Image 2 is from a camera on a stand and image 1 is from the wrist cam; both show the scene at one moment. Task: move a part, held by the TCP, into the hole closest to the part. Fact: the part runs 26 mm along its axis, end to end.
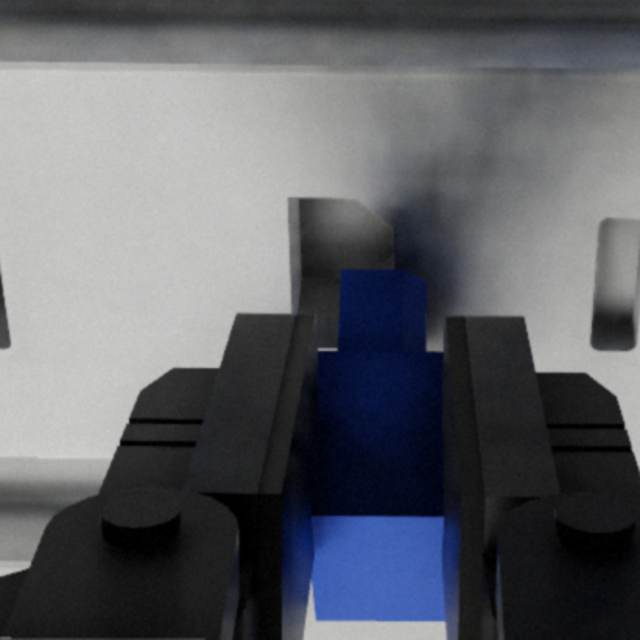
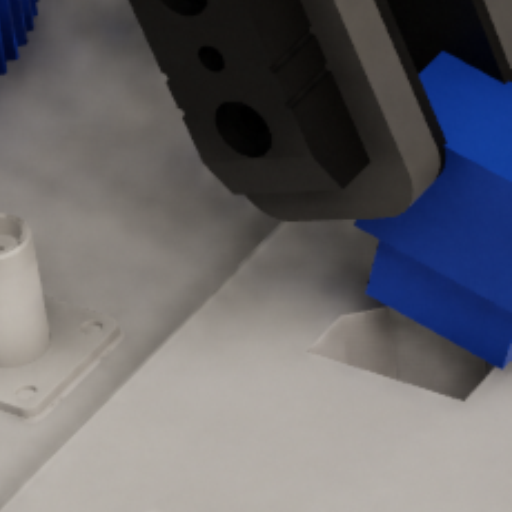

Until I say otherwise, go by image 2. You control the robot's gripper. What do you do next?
Swing the part's back end 14 deg left and 10 deg farther from the camera, pivoting on its leading end. Move the part 4.7 mm left and 2.0 mm closer to the camera. Then slide it straight in.
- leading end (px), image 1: [385, 317]
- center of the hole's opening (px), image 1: [342, 275]
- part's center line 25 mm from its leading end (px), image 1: [379, 557]
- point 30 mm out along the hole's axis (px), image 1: [325, 501]
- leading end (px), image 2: [453, 309]
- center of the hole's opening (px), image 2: [410, 347]
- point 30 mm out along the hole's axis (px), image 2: [385, 110]
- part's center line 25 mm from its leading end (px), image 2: [501, 137]
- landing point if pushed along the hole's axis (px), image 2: [455, 331]
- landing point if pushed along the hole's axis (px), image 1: [386, 298]

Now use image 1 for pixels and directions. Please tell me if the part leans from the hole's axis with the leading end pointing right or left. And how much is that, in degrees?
left, 1 deg

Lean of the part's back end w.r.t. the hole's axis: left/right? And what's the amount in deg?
right, 1 deg
